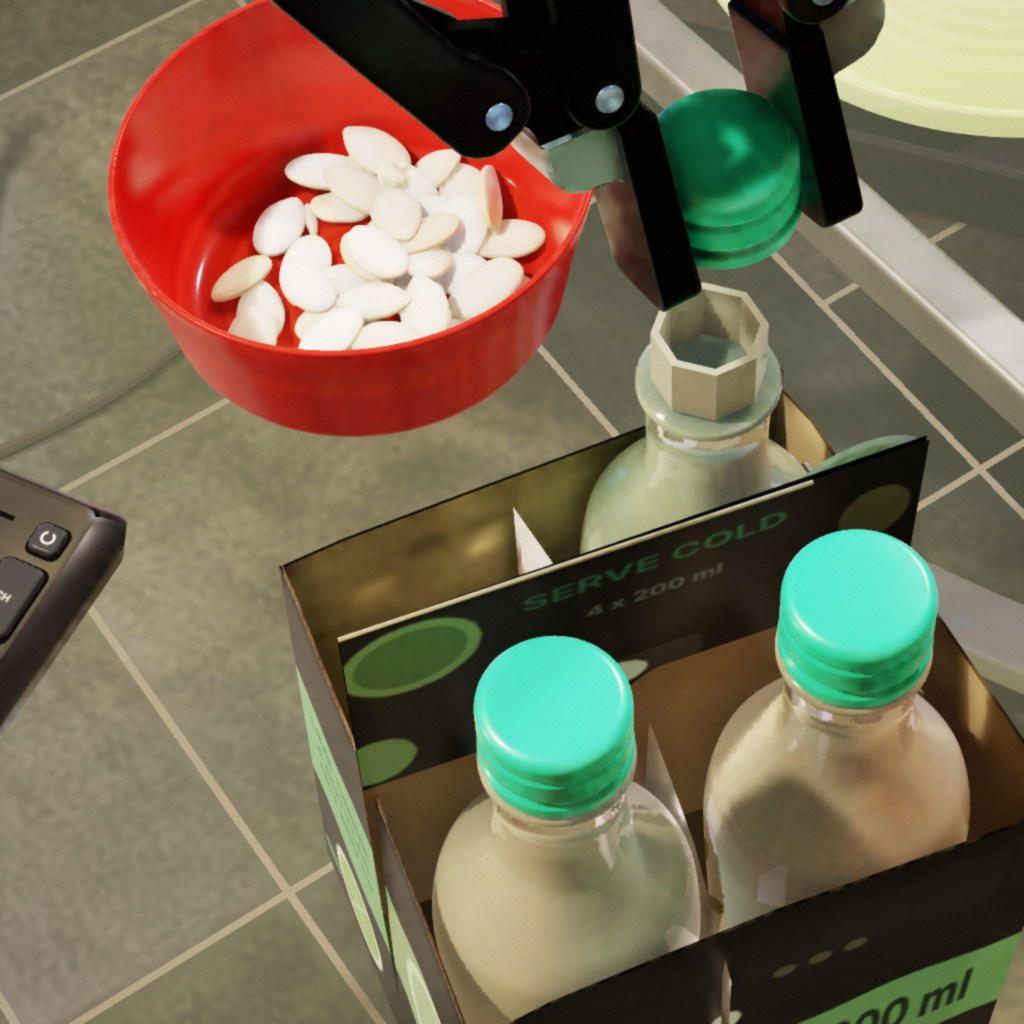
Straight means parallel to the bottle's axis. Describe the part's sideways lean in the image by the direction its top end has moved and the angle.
Left, 4°
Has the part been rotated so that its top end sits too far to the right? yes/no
no
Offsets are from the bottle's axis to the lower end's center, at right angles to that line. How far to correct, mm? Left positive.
2 mm
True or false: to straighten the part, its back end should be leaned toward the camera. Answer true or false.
false
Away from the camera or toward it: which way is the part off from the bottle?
away
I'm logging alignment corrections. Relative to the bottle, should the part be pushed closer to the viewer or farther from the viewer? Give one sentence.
It should be pushed closer to the viewer.
